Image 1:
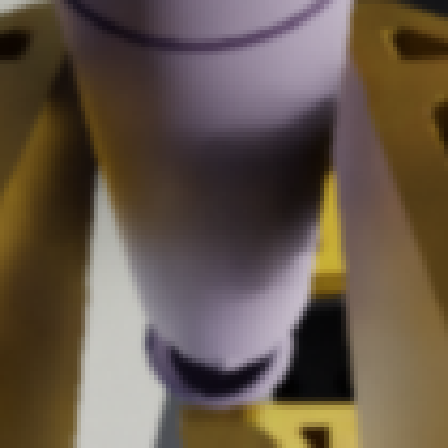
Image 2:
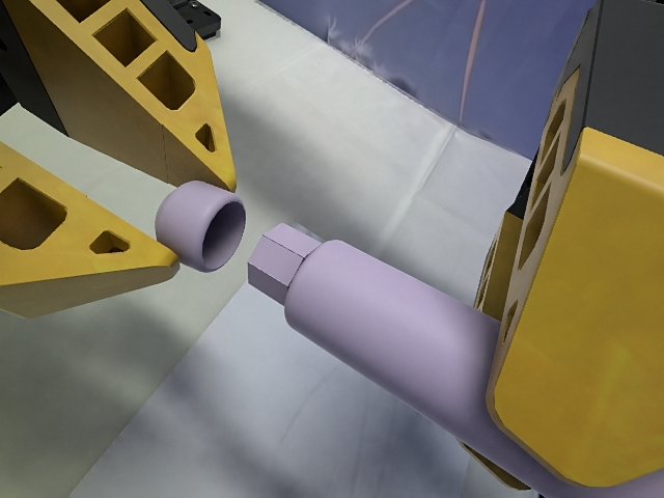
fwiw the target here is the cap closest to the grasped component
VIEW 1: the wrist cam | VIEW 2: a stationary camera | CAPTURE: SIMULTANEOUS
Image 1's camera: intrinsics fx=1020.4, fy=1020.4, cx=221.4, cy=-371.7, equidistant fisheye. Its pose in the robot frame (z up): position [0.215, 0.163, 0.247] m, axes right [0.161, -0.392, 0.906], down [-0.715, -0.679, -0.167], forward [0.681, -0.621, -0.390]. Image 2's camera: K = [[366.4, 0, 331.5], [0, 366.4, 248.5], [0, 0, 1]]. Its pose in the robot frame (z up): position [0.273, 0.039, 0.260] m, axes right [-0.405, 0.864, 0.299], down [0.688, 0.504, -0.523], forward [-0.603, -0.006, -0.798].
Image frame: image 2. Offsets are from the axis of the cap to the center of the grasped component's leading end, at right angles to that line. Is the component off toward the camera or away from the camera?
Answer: toward the camera

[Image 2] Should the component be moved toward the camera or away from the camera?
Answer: away from the camera

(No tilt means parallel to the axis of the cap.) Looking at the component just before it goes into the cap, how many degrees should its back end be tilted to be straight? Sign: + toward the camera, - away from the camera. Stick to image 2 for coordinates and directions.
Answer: -11°

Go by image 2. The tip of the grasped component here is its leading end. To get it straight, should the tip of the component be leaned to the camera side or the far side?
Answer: Lean it 11° to the camera side.
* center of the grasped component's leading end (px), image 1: (225, 315)
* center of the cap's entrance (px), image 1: (213, 340)
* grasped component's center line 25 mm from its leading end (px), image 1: (221, 255)
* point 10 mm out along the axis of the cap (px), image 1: (201, 334)
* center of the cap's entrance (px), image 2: (225, 235)
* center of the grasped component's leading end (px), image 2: (272, 255)
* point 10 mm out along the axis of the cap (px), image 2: (259, 249)
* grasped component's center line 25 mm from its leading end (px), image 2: (363, 308)
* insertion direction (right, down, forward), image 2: [-0.91, -0.36, 0.20]
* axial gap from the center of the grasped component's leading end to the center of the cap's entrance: 16 mm
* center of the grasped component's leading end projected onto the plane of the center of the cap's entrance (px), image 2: (215, 232)
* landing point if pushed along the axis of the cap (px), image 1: (241, 326)

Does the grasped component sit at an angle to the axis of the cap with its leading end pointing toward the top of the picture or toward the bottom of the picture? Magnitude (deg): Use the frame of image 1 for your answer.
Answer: down, 11°

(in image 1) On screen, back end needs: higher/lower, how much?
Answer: Lower, 11°
